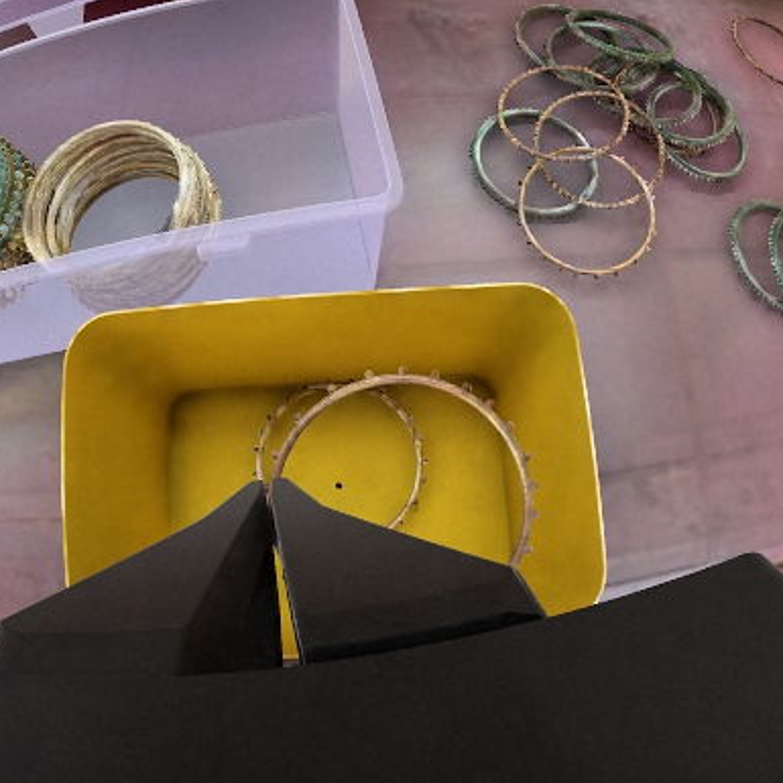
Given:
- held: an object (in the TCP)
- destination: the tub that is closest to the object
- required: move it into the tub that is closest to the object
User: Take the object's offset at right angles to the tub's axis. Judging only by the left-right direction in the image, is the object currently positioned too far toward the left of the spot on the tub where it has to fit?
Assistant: No

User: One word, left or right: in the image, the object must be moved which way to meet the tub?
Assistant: left

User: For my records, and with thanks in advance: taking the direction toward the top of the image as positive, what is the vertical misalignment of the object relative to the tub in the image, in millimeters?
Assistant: -8 mm

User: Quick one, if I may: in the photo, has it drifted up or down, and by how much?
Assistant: Down, 8 mm

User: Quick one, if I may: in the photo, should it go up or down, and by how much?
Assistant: Up, 8 mm
